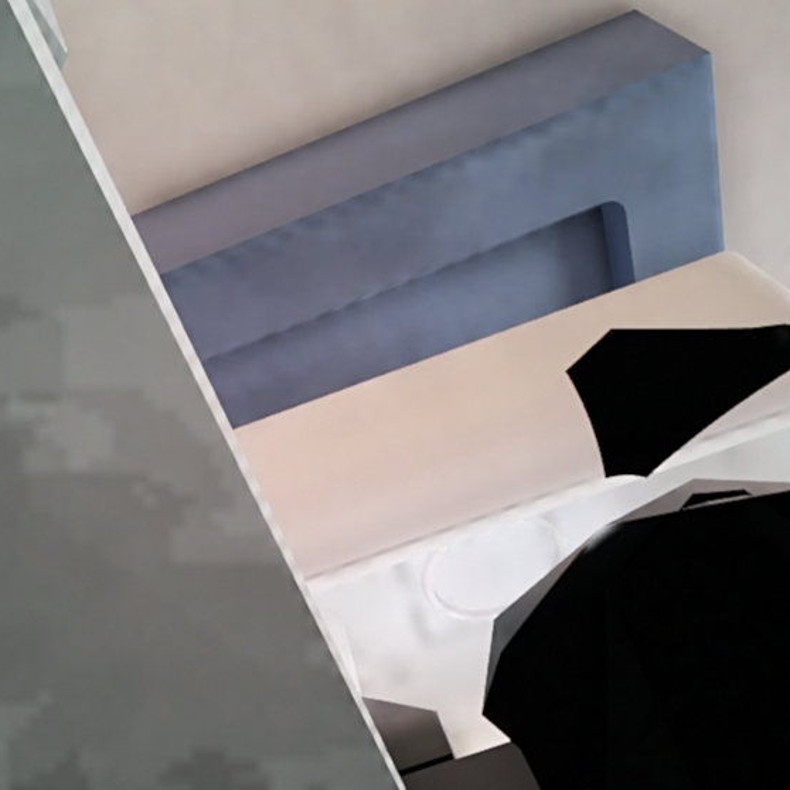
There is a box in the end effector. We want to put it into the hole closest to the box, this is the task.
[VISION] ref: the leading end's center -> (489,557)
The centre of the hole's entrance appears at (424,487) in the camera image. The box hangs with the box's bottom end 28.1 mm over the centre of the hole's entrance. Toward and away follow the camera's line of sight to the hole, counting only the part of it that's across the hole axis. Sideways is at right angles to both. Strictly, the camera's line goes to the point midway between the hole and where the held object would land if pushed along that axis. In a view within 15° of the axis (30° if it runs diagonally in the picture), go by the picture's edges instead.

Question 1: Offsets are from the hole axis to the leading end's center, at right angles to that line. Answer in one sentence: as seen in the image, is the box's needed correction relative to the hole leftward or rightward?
Its needed correction is leftward.
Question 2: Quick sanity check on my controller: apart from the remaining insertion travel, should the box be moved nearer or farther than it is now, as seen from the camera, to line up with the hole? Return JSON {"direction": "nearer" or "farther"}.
{"direction": "farther"}
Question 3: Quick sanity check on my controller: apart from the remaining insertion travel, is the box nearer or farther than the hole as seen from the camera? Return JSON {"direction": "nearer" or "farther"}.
{"direction": "nearer"}
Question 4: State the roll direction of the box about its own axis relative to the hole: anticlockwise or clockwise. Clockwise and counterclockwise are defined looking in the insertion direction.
Clockwise
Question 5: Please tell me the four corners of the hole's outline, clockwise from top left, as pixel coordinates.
(111,395), (623,194), (672,559), (281,697)
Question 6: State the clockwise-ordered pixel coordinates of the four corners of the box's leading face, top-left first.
(146,457), (739,241), (749,633), (315,778)
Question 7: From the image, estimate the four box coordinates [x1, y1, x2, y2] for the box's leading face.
[146, 241, 749, 778]
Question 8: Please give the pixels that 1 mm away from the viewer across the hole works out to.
3.9
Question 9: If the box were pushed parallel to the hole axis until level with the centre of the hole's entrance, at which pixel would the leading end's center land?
(439,451)
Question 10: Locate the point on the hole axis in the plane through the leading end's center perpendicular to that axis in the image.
(472,594)
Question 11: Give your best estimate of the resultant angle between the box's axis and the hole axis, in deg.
0°
